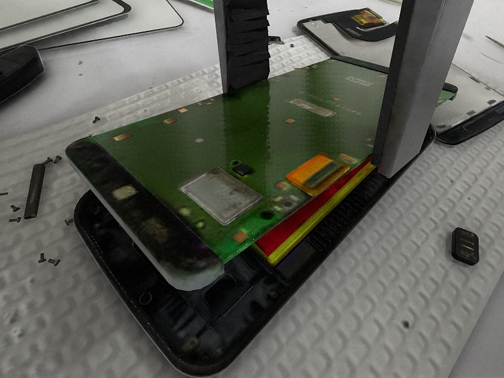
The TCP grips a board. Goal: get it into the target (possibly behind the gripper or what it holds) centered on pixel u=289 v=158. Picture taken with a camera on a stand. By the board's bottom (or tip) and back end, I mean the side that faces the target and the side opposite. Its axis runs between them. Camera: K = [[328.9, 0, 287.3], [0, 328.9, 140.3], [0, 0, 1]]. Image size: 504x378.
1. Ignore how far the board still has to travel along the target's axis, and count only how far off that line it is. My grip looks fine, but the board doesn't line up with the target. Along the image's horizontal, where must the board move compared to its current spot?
To the left of it.

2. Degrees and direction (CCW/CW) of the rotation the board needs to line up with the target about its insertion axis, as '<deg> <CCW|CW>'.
1.7 CCW

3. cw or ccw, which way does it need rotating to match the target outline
ccw

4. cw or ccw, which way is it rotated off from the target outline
cw

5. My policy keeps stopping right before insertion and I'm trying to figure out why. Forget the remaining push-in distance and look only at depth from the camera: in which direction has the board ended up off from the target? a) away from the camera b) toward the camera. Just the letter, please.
a

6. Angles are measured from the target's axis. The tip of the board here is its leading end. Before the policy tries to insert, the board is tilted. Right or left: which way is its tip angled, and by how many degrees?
Right, 7.9 degrees

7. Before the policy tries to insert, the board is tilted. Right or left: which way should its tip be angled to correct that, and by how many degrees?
Left, 7.9 degrees

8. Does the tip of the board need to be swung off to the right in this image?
No.

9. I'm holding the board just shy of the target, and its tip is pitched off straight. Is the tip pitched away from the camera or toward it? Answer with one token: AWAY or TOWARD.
TOWARD

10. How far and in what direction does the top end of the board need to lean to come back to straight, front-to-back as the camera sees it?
13.8° toward the camera

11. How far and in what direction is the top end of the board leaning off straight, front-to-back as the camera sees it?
13.8° away from the camera
